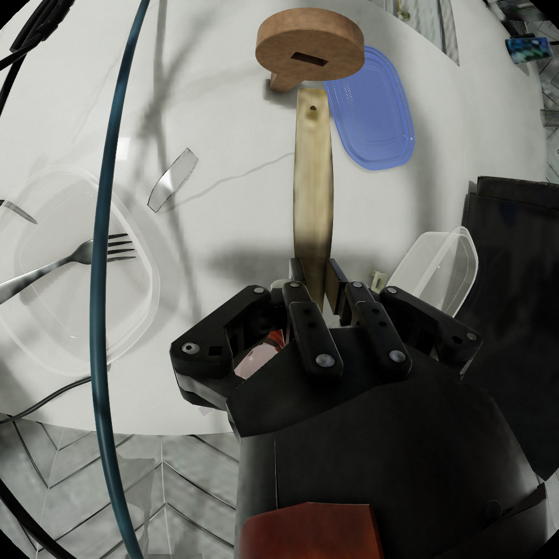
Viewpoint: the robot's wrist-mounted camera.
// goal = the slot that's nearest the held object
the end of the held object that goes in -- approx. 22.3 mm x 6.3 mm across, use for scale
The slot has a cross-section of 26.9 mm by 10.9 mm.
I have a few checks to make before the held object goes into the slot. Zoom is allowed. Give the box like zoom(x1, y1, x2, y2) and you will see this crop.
zoom(240, 40, 420, 220)
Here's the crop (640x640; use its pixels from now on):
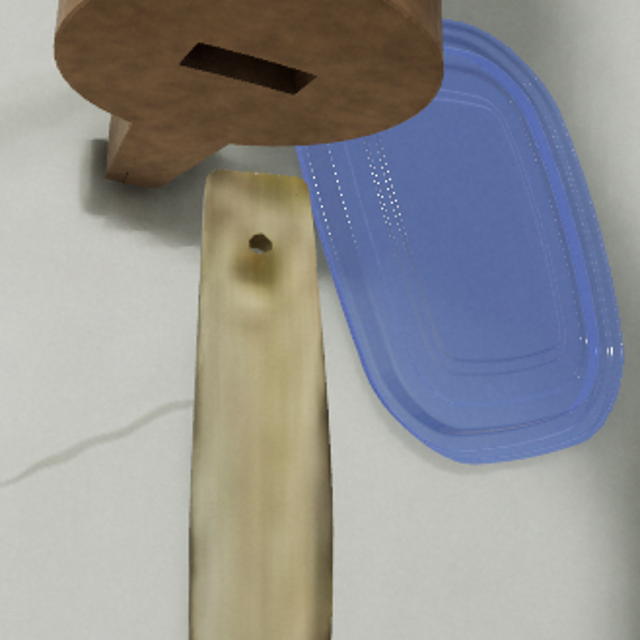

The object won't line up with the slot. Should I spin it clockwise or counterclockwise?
Spin it 17° clockwise.

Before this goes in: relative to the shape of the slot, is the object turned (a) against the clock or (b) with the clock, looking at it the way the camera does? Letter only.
a

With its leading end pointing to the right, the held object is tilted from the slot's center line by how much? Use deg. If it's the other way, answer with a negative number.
-1

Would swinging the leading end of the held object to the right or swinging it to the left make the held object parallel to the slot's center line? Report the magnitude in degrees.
Right, 1 degree

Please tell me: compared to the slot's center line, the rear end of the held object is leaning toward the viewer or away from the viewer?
Toward

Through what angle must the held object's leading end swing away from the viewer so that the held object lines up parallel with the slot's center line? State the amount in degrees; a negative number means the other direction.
-11

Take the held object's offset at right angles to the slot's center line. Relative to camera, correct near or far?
Near
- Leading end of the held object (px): (256, 178)
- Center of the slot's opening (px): (248, 69)
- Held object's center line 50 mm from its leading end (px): (252, 380)
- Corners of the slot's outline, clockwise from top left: (198, 42), (318, 75), (293, 95), (177, 64)
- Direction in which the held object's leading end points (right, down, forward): [0.06, -0.99, -0.11]
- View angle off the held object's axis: 54 degrees
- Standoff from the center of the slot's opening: 24.1 mm
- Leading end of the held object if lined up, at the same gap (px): (244, 161)
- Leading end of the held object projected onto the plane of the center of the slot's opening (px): (260, 88)
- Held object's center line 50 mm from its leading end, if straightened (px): (245, 393)
